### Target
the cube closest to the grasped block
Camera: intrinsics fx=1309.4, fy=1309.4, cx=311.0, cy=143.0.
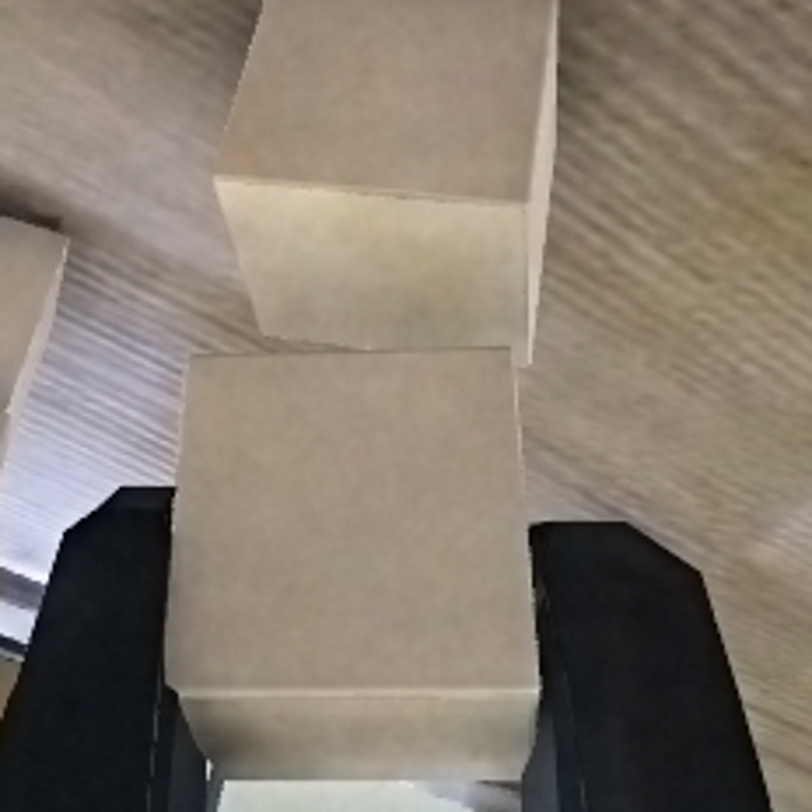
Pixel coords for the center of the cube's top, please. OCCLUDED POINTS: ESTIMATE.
(379, 280)
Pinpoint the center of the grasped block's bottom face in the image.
(360, 415)
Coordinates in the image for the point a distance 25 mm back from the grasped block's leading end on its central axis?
(360, 686)
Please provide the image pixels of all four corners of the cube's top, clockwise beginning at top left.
(206, 179), (531, 206), (531, 370), (258, 340)
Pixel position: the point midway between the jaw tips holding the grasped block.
(363, 537)
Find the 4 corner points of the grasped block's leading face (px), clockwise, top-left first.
(185, 348), (512, 337), (511, 473), (236, 479)
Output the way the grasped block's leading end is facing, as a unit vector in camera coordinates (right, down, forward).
[0.03, -0.80, 0.60]
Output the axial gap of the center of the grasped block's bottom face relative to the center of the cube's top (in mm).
12 mm
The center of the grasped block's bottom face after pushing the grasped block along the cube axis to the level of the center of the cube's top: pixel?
(381, 306)
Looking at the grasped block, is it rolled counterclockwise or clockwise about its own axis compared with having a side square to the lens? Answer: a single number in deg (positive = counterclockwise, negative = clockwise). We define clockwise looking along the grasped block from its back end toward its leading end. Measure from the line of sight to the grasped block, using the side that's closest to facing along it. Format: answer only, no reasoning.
5
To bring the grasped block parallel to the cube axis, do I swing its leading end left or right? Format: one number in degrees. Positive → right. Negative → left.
10
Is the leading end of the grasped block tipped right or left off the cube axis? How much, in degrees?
left, 10°
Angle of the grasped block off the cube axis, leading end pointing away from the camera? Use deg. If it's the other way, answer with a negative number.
1
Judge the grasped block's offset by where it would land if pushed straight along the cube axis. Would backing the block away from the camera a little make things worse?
Yes
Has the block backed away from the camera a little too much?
Yes
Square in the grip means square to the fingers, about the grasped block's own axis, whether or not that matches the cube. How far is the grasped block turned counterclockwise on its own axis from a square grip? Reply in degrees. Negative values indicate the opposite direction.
5
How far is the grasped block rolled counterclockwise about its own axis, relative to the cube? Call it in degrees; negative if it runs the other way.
-1
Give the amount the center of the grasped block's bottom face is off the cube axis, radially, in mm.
5 mm
